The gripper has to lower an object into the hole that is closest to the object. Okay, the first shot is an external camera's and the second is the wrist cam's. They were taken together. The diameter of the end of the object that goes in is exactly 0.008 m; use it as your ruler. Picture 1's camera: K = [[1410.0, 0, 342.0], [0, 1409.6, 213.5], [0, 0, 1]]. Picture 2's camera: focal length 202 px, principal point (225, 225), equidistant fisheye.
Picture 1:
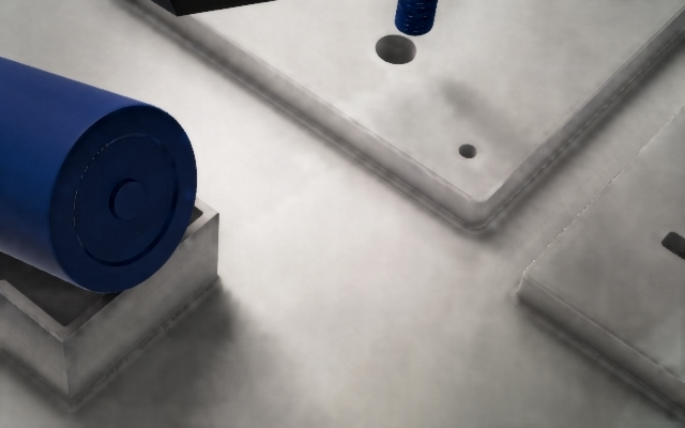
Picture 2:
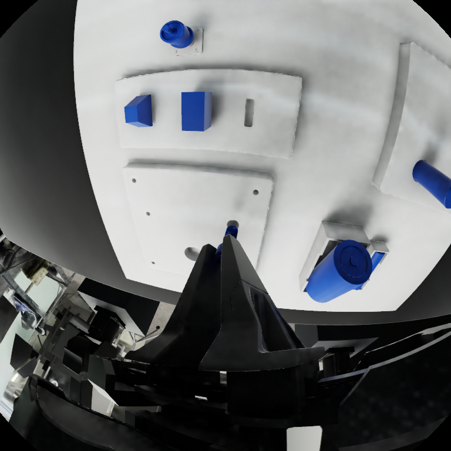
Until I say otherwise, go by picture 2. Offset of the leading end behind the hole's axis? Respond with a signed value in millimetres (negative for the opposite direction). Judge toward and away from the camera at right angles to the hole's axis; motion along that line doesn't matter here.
-3.7

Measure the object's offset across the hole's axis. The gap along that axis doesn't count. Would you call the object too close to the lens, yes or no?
Yes

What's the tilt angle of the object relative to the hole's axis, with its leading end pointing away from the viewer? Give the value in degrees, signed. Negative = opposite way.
0

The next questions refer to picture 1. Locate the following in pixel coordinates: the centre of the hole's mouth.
(396, 49)

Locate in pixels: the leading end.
(413, 23)

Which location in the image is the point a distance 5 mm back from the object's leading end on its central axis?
(416, 5)

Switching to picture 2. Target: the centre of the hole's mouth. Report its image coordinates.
(233, 225)

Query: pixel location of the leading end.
(232, 229)

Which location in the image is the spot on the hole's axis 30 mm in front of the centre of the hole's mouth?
(226, 253)

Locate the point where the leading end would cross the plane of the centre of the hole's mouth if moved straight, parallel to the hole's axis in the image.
(234, 221)

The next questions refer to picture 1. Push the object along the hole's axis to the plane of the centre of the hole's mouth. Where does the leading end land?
(407, 59)

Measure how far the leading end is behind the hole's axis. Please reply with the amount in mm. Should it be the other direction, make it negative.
-2.5

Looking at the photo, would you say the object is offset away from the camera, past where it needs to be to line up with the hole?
No
